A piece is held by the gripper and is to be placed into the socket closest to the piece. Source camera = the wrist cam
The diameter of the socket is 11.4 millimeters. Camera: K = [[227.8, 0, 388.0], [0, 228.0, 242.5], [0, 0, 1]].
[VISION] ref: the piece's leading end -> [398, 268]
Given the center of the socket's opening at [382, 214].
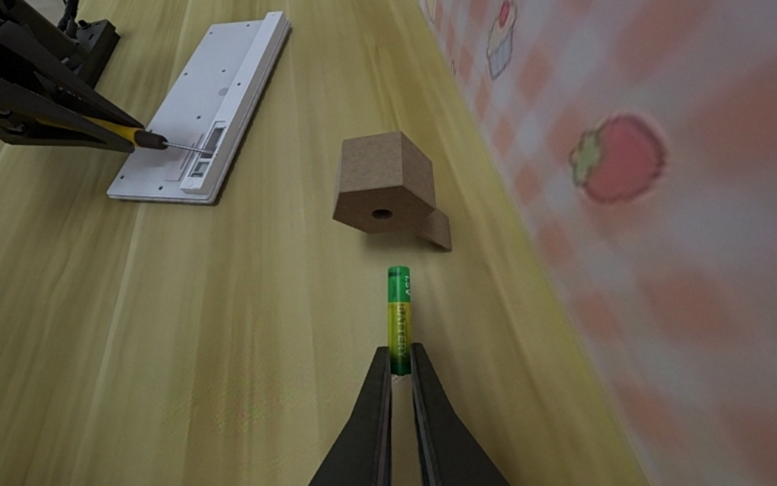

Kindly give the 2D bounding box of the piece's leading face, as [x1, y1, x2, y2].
[387, 265, 409, 270]
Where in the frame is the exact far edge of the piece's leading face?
[398, 270]
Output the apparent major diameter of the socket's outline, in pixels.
22 px
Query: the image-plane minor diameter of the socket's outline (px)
10 px
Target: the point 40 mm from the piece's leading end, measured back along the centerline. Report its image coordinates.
[400, 363]
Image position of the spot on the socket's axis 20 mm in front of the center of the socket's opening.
[382, 250]
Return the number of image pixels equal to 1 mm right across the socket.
1.9
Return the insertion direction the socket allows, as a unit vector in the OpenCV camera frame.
[-0.01, -0.94, 0.35]
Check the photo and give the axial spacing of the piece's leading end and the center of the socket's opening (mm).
30 mm
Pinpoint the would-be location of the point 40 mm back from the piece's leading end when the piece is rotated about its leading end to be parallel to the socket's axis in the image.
[400, 363]
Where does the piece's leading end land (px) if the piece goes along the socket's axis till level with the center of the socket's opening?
[397, 212]
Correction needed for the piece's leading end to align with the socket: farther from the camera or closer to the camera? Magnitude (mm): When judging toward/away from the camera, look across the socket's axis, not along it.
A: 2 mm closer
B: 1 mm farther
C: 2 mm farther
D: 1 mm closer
C
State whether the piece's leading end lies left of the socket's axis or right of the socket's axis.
right
